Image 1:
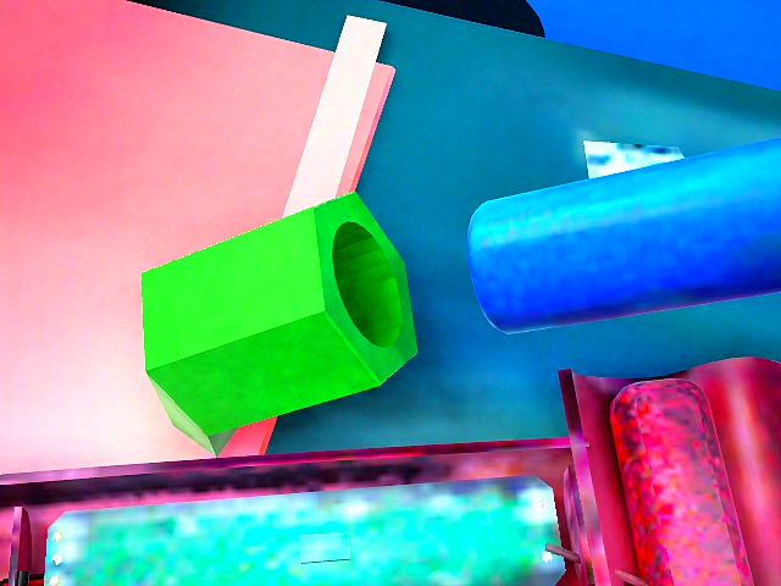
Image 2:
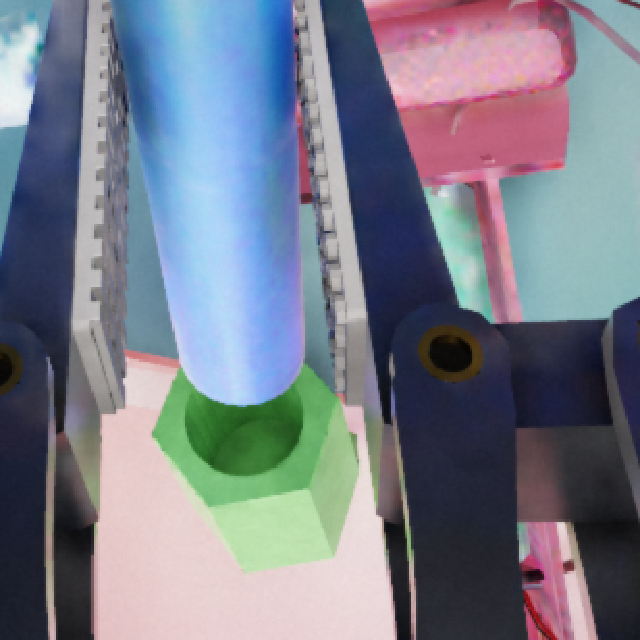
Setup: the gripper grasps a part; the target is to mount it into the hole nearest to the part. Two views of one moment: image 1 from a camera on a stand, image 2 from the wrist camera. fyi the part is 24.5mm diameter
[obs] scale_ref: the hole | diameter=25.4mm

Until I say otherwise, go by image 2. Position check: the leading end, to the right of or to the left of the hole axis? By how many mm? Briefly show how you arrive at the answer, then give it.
Leading end at (241, 351), hole at (243, 415)
Gap along the axis ≈ 24.5 mm
Pushed straight in, it lands at (262, 404)
Its miss has a component of 21.8 px right
Scale that way ≈ 4.71 px/mm
Offset = 21.8 / 4.71 = 4.6 mm
Final answer: right, 4.6 mm
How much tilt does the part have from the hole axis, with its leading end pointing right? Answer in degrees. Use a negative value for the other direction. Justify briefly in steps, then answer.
Leading end at (241, 351)
50 mm back along its center line: (224, 200)
If it were straight, that would be at (187, 214)
The difference has a component of 39.1 px right
At about 6.04 px/mm, that's 39.1 / 6.04 = 6.5 mm
Its back end leans asin(6.5 / 50) = 7° that way, so its leading end points left
Final answer: -7
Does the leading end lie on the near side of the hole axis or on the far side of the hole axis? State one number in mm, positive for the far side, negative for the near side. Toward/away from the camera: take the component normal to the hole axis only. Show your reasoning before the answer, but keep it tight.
Image 2: leading end at (241, 351), hole at (243, 415)
Image 1: leading end at (489, 269), hole at (368, 284)
Let g be the gap along the axis, d the offset away from image 2's camera, and s the offset to the right in image 2
s ≈ 4.6 mm
In image 2 it looks 11.0 mm out along the axis: 0.43 g + 0.9 d - 0.02 s = 11.0
In image 1 it looks 22.0 mm out along the axis: 0.9 g + 0.42 d - 0.1 s = 22.0
Solving: g = 24.7 mm, d = 0.5 mm
Final answer: 0.5
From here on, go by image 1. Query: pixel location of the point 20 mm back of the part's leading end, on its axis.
(595, 249)
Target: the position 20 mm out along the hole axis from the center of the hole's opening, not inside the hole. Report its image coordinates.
(460, 252)
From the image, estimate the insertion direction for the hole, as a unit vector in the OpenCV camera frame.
[-0.86, 0.29, 0.42]
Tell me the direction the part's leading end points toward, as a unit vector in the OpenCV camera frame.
[-0.88, 0.16, 0.44]
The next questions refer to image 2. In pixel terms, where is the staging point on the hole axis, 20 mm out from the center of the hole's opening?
(225, 374)
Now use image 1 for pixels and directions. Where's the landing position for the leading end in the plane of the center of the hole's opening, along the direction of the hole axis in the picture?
(375, 307)
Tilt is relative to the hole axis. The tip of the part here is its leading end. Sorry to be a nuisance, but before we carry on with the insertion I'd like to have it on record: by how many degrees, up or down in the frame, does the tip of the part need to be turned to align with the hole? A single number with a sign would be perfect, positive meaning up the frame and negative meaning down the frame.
-7°
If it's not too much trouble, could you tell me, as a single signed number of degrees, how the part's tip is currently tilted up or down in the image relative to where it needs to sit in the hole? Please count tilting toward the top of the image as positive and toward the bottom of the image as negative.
+7°
